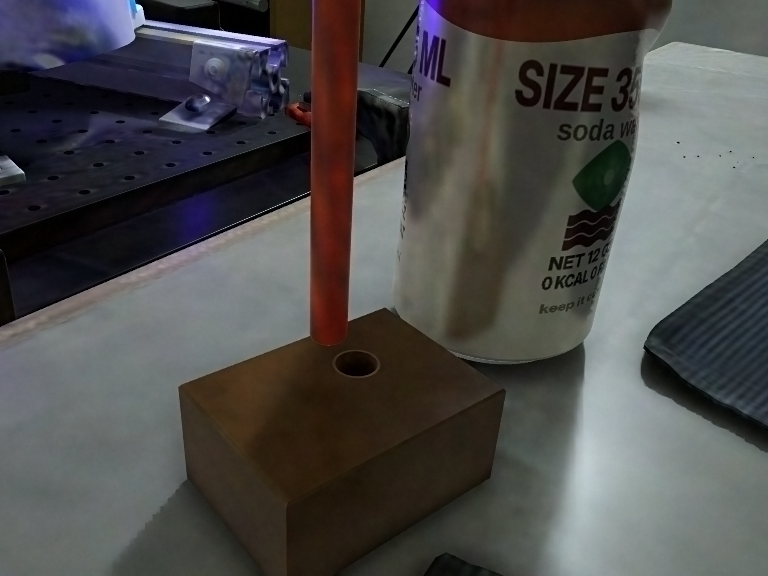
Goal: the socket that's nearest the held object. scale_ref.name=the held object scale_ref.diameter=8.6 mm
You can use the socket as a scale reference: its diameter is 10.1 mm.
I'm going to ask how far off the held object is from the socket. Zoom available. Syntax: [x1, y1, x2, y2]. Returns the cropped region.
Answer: [220, 270, 400, 450]
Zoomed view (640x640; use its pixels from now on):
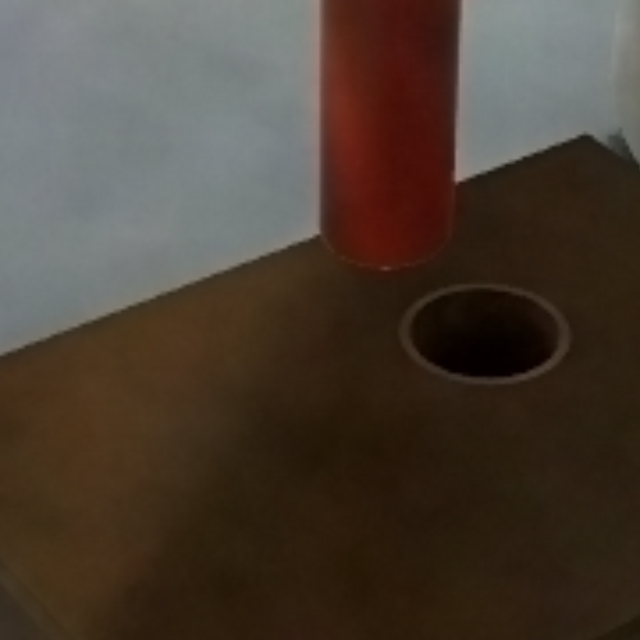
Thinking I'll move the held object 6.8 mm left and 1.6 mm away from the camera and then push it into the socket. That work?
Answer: No. That move goes the wrong way. Move the held object 6.8 mm right and 1.6 mm away from the camera. Then guide it straight in.
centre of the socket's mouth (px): (485, 332)
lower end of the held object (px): (385, 231)
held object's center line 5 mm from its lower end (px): (386, 167)
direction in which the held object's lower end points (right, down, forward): [-0.06, 0.85, 0.52]
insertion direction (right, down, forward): [-0.06, 0.87, 0.50]
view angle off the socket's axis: 54 degrees
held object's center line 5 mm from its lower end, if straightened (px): (387, 165)
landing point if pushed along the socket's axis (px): (381, 343)
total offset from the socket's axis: 7.0 mm
